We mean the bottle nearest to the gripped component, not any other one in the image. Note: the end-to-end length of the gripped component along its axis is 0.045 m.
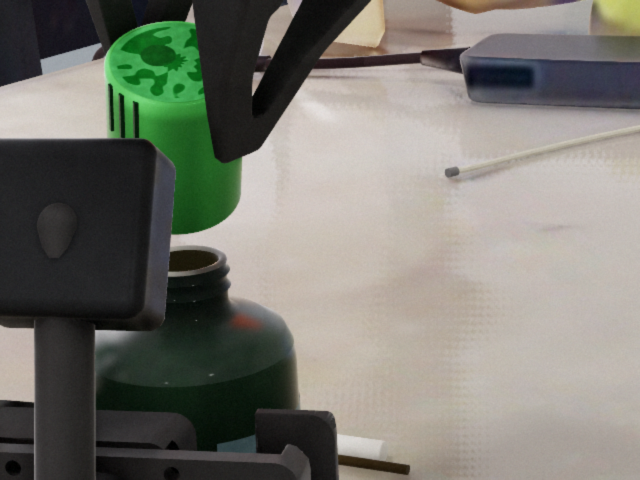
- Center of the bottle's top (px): [182, 258]
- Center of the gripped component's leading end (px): [175, 190]
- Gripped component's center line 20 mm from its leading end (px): [175, 135]
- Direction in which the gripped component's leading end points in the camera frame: [-0.05, 0.73, 0.69]
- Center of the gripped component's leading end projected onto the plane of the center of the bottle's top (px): [180, 259]
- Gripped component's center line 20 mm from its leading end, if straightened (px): [169, 120]
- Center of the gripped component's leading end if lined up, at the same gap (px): [176, 189]
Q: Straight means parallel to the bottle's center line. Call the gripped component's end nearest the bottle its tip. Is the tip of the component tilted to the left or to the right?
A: The tip is tilted to the left.
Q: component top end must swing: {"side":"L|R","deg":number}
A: {"side":"L","deg":3}
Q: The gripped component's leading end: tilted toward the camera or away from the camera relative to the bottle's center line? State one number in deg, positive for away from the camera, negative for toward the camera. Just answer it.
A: +26
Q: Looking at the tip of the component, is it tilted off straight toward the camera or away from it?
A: Away
